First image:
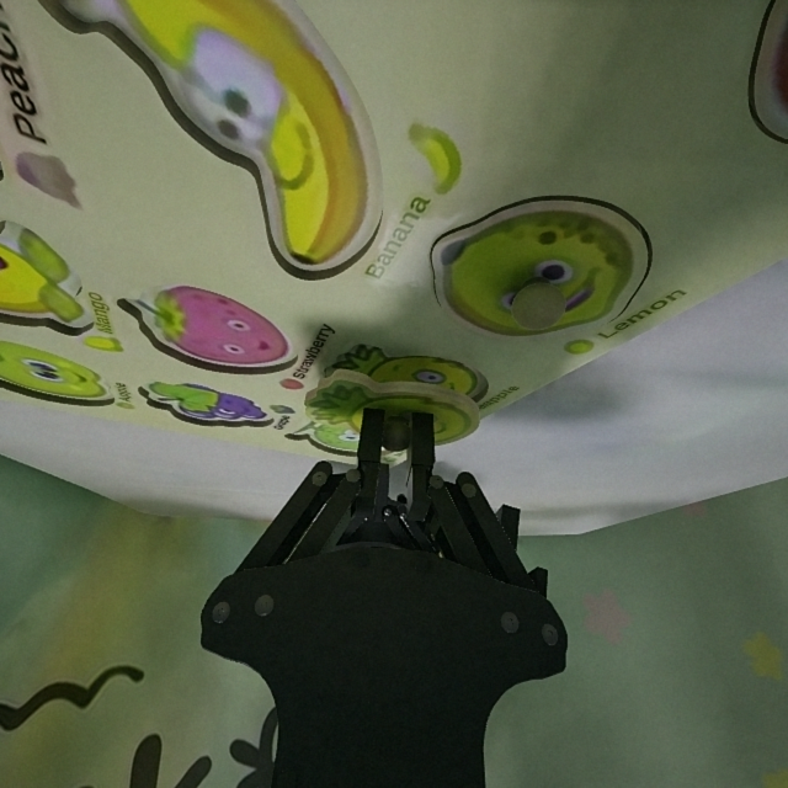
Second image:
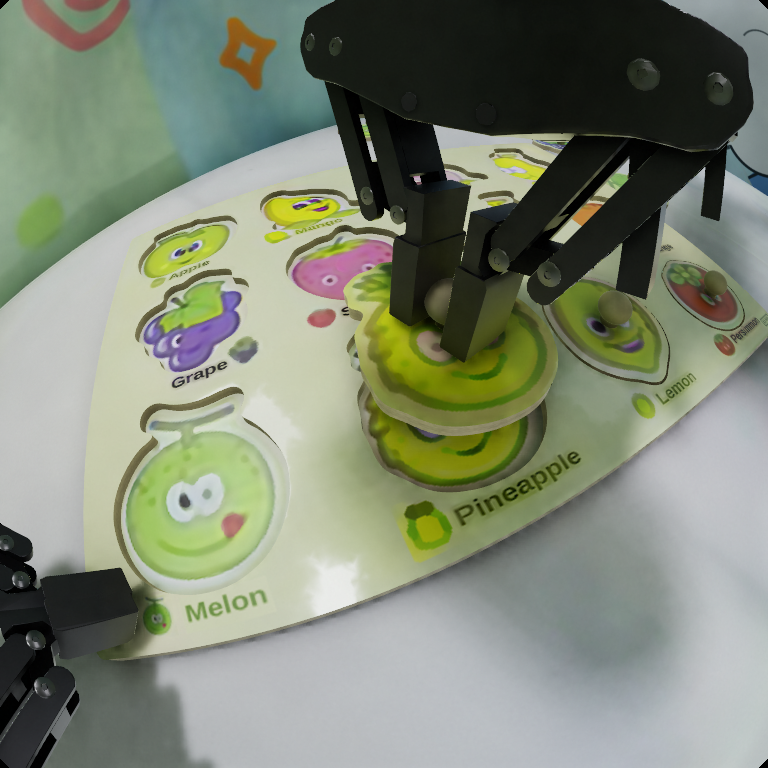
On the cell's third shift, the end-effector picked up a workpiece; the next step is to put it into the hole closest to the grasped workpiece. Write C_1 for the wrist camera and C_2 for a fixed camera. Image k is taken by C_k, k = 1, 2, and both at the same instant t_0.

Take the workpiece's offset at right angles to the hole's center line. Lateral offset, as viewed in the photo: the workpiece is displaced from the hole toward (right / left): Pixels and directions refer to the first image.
Left

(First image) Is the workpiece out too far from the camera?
No
